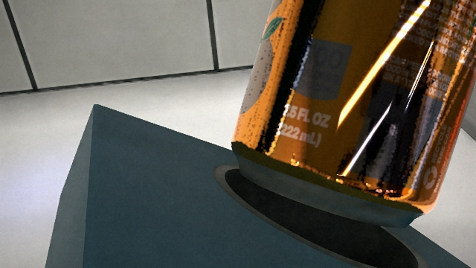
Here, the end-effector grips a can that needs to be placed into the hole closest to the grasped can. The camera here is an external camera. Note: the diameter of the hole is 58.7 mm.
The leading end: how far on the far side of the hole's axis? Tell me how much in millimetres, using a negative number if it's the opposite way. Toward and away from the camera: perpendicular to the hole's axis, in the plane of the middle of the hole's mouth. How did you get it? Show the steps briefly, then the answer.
Leading end at [320, 197], hole at [318, 213]
Gap along the axis ≈ 4.8 mm
Pushed straight in, it lands at [313, 212]
Its miss has a component of 1.6 px toward the camera
Scale that way ≈ 0.78 px/mm
Offset = 1.6 / 0.78 = 2.1 mm
=> -2.1
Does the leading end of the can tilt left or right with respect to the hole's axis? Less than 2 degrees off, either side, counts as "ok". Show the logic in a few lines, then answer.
Leading end at [320, 197]
50 mm back along its center line: [372, 27]
If it were straight, that would be at [396, 31]
The difference has a component of 23.9 px left
At about 3.73 px/mm, that's 23.9 / 3.73 = 6.4 mm
Its tail end leans asin(6.4 / 50) = 7° that way, so its leading end points right
=> Right
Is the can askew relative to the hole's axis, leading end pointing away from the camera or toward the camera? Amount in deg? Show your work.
If it were straight, the can would be seen about 79° from end-on
It's seen about 83° from end-on
Its tail end leans 83 - 79 = 4° away from the camera, so its leading end points toward the camera
=> Toward, 4 degrees
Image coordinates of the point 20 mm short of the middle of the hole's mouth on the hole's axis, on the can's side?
[347, 150]
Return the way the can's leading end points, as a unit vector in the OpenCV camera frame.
[-0.29, 0.96, 0.04]
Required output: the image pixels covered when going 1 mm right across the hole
3.6
